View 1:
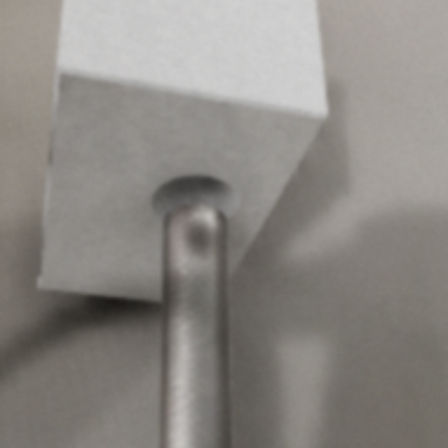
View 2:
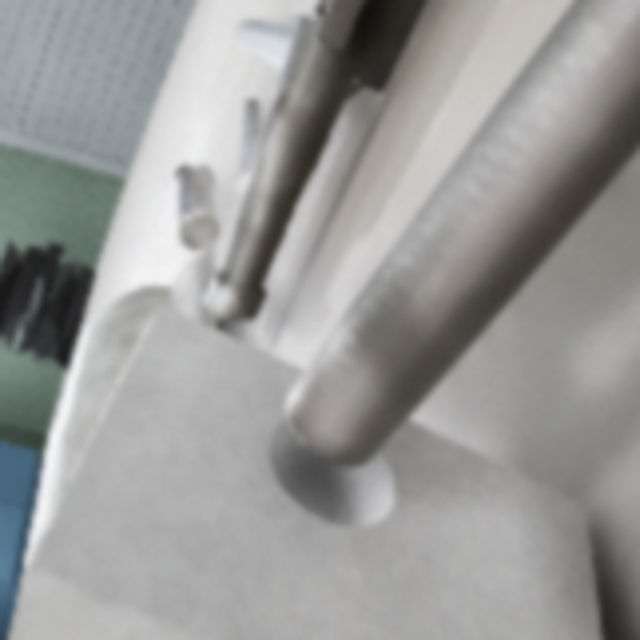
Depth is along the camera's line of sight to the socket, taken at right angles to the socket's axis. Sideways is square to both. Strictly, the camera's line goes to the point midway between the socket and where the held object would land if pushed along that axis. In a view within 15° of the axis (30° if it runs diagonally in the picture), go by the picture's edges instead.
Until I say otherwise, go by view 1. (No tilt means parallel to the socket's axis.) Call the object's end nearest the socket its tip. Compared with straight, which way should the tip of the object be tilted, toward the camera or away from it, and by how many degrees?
Away from the camera, 3°

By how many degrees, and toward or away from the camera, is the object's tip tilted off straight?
3 degrees, toward the camera.

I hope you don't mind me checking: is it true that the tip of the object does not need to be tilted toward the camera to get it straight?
Yes

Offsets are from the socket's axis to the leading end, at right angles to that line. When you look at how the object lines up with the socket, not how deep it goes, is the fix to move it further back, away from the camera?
Yes
